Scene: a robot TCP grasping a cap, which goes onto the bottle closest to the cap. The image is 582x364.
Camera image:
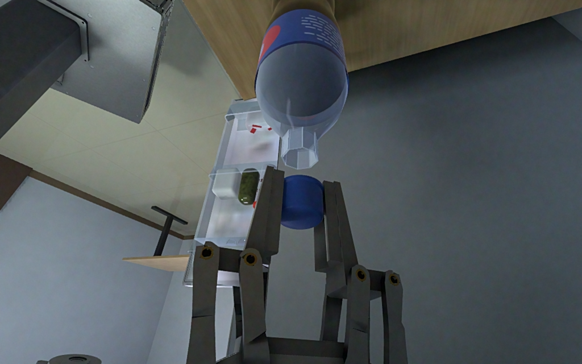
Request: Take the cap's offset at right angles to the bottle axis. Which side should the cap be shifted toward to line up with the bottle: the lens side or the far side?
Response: the lens side

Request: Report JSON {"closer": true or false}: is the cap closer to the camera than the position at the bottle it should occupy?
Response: {"closer": false}

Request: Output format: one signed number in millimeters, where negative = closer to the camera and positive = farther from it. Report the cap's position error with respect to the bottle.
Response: 3.9

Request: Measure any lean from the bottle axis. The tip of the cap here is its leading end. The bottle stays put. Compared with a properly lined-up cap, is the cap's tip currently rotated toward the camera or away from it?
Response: The tip is rotated 7.6° away from the camera.
